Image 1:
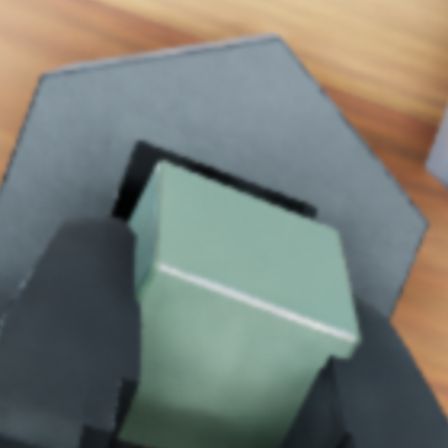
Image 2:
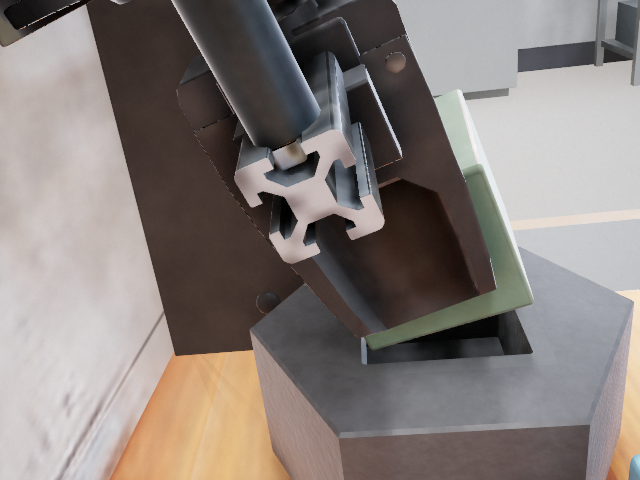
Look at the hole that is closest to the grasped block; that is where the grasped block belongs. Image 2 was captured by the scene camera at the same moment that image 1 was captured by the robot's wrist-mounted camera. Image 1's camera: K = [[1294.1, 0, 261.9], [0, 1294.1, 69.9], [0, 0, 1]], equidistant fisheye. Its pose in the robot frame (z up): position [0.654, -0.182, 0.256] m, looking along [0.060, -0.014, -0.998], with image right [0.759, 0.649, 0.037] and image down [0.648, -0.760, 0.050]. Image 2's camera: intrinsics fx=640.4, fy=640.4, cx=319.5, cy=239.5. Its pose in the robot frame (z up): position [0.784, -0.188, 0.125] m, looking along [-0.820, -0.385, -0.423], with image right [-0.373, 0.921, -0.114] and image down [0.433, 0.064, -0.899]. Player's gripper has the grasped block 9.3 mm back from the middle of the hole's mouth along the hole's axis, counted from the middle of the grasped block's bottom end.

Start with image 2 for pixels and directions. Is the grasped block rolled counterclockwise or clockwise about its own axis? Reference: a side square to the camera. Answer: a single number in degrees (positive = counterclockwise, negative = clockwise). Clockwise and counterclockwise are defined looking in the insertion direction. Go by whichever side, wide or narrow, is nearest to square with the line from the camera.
-11
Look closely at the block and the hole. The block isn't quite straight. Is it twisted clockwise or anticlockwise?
clockwise
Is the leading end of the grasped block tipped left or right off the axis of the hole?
right
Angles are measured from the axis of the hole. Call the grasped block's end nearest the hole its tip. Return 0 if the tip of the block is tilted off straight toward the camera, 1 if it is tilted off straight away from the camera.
1
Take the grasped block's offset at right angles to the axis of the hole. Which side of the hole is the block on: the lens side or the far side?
the lens side
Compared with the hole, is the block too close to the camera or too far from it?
Too close
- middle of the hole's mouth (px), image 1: [193, 262]
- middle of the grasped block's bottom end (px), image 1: [209, 271]
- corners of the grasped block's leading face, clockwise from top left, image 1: [159, 157], [340, 229], [254, 373], [82, 310]
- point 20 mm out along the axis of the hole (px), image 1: [191, 289]
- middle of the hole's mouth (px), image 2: [436, 313]
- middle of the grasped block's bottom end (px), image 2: [442, 277]
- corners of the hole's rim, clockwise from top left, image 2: [360, 281], [498, 271], [533, 353], [361, 364]
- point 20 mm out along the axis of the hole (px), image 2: [432, 221]
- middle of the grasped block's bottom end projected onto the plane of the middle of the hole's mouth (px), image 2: [444, 318]
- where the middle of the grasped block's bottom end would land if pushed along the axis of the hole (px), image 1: [209, 259]
